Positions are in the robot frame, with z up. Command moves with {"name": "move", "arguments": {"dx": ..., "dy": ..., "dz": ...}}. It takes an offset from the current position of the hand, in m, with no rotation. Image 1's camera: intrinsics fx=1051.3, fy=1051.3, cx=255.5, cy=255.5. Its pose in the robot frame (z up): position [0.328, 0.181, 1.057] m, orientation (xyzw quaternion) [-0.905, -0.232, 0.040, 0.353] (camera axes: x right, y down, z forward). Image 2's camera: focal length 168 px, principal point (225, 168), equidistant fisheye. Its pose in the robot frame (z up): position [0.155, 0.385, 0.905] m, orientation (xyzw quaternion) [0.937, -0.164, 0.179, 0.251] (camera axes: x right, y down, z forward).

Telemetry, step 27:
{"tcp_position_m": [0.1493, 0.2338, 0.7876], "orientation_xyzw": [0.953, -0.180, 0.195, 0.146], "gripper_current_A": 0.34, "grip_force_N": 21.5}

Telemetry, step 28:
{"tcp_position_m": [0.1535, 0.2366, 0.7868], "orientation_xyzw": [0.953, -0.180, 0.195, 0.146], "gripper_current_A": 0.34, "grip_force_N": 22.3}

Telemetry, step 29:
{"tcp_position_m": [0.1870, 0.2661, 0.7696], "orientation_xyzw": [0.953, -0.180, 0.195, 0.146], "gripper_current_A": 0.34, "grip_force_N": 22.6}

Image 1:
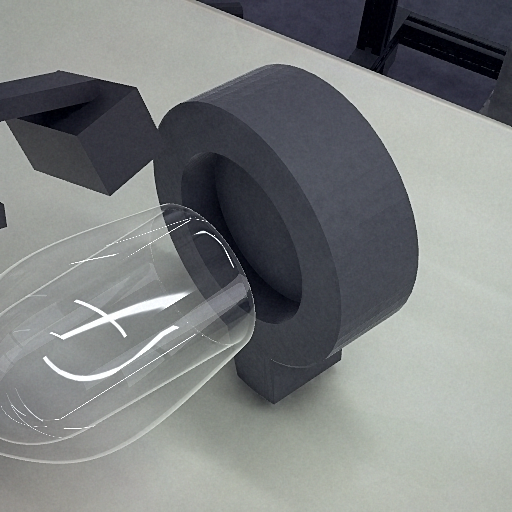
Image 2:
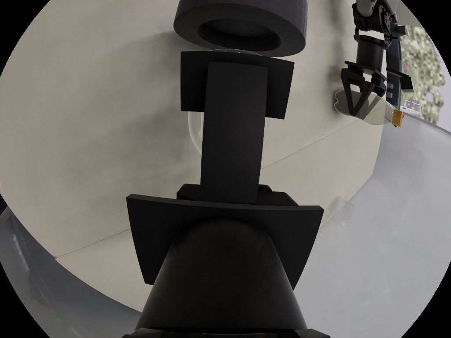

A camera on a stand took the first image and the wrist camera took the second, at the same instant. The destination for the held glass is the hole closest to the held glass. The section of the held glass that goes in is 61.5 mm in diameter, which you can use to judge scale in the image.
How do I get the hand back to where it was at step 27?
{"name": "move", "arguments": {"dx": -0.0377, "dy": -0.0323, "dz": 0.0180}}
